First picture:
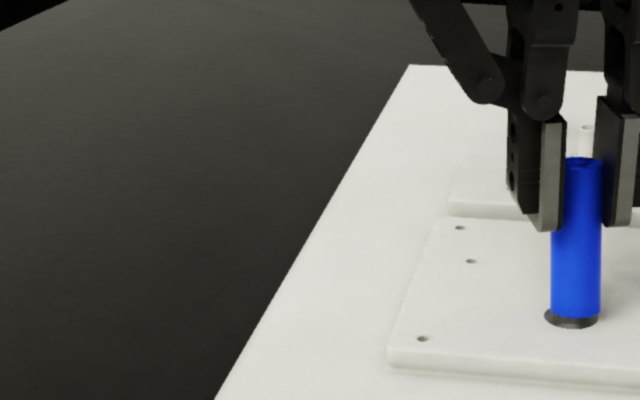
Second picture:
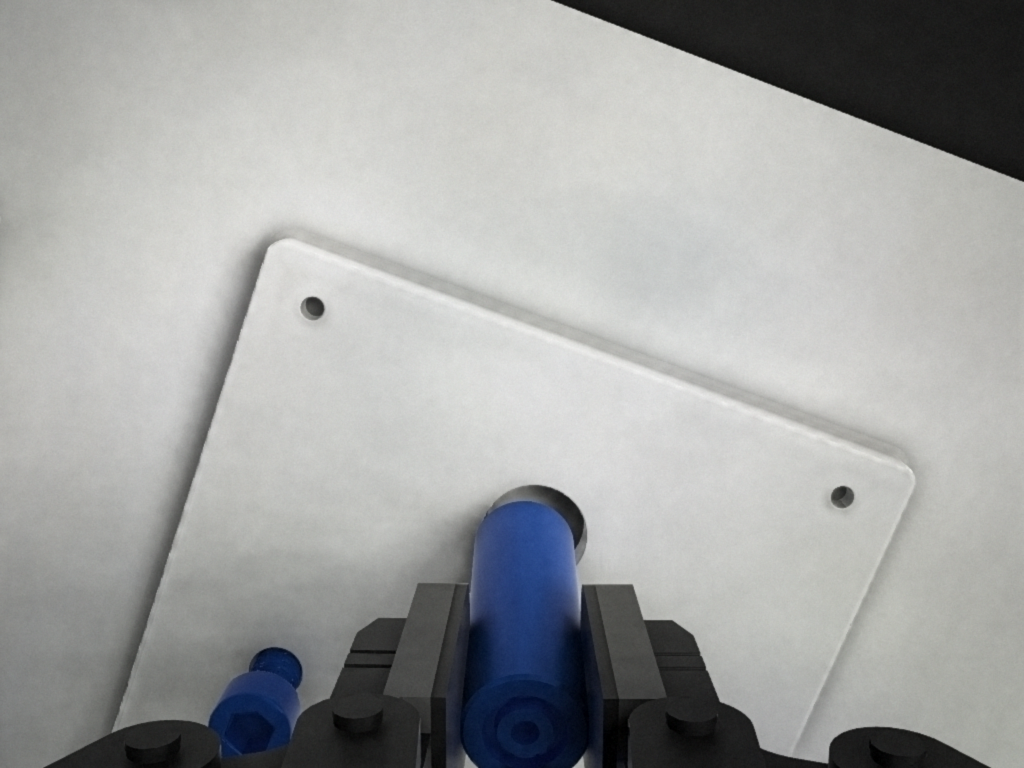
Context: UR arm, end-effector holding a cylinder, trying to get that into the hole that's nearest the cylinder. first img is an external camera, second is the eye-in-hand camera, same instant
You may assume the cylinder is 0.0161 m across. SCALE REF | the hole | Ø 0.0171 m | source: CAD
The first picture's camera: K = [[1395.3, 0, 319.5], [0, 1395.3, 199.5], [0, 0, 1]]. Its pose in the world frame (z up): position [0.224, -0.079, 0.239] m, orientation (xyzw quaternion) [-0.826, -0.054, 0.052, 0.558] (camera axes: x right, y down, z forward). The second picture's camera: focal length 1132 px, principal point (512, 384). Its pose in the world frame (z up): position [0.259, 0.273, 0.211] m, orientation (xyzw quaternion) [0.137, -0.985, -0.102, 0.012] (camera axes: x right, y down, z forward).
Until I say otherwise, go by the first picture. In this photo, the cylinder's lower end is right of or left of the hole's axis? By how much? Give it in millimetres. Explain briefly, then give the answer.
Leading end at (575, 310), hole at (571, 316)
Gap along the axis ≈ 1.5 mm
Pushed straight in, it lands at (575, 314)
Its miss has a component of 3.9 px right
Scale that way ≈ 3.15 px/mm
Offset = 3.9 / 3.15 = 1.2 mm
Answer: 1.2 mm right
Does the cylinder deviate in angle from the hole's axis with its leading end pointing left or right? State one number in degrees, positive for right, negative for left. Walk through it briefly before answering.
Leading end at (575, 310)
30 mm back along its center line: (575, 221)
If it were straight, that would be at (579, 225)
The difference has a component of 3.7 px left
At about 3.21 px/mm, that's 3.7 / 3.21 = 1.2 mm
Its back end leans asin(1.2 / 30) = 2° that way, so its leading end points right
Answer: 2
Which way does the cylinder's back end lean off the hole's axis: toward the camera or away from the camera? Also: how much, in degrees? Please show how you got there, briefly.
Leading end at (575, 310)
30 mm back along its center line: (575, 221)
If it were straight, that would be at (579, 225)
The difference has a component of 4.6 px away from the camera
At about 1.22 px/mm, that's 4.6 / 1.22 = 3.8 mm
Its back end leans asin(3.8 / 30) = 7° that way, so its leading end points toward the camera
Answer: 7° away
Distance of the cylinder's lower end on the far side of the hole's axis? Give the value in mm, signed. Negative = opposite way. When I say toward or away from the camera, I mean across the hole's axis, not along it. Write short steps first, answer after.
The first picture: leading end at (575, 310), hole at (571, 316)
The second picture: leading end at (524, 544), hole at (533, 536)
Let g be the gap along the axis, d the offset away from the first picture's camera, and s the offset to the right in the first picture
s ≈ 1.2 mm
In the first picture it looks 1.9 mm out along the axis: 0.9 g + 0.44 d = 1.9
In the second picture it looks 1.3 mm out along the axis: 0.33 g + 0.88 d - 0.33 s = 1.3
Solving: g = 1.4 mm, d = 1.4 mm
Answer: 1.4
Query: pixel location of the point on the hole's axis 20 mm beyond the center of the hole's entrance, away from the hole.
(573, 259)
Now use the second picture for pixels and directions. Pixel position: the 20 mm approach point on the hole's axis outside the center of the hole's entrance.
(535, 582)
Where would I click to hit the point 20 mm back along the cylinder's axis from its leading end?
(524, 608)
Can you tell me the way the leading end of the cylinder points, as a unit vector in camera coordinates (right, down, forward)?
[0.01, -0.33, 0.94]
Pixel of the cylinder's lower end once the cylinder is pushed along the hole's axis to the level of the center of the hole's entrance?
(524, 541)
